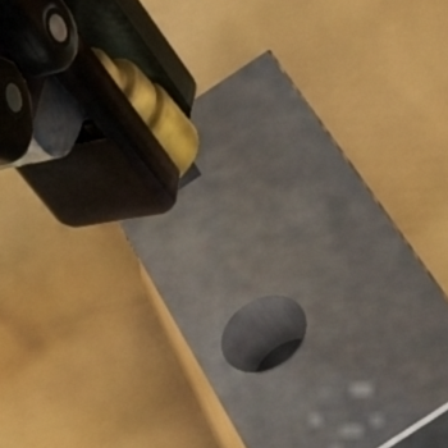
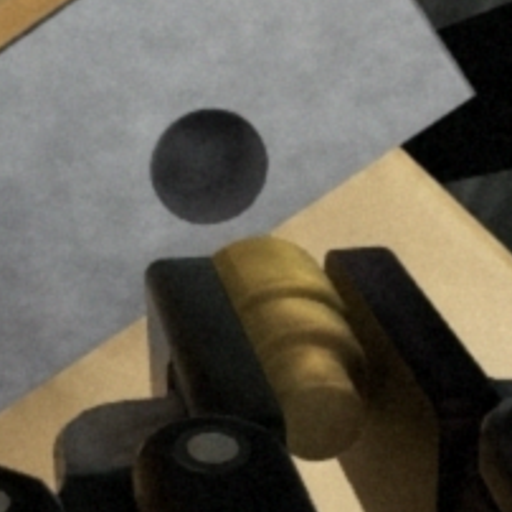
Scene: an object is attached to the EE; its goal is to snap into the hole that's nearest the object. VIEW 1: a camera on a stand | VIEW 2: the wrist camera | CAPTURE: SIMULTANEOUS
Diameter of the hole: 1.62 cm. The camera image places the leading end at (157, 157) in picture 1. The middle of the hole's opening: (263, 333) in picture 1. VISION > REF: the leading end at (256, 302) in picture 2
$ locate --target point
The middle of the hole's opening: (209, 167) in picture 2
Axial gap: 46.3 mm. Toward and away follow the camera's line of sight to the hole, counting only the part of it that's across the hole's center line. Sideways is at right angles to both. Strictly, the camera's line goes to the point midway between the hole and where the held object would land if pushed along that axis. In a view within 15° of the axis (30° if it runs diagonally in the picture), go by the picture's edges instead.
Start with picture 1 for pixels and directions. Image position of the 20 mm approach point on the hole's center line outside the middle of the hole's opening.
(217, 271)

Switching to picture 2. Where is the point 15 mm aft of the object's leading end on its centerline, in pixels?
(293, 371)

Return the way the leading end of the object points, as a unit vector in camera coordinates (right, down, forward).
[-0.04, -0.29, 0.96]

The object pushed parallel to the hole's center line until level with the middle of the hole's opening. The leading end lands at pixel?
(174, 167)

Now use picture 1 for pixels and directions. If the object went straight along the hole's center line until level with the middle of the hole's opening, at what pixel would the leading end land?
(267, 311)

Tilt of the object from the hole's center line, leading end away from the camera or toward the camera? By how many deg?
2 deg toward

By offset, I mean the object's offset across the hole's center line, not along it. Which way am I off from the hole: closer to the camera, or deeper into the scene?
Deeper into the scene.

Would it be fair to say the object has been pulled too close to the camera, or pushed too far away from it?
pushed

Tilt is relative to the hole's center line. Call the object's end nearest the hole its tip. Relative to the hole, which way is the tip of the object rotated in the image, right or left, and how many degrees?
Right, 3 degrees
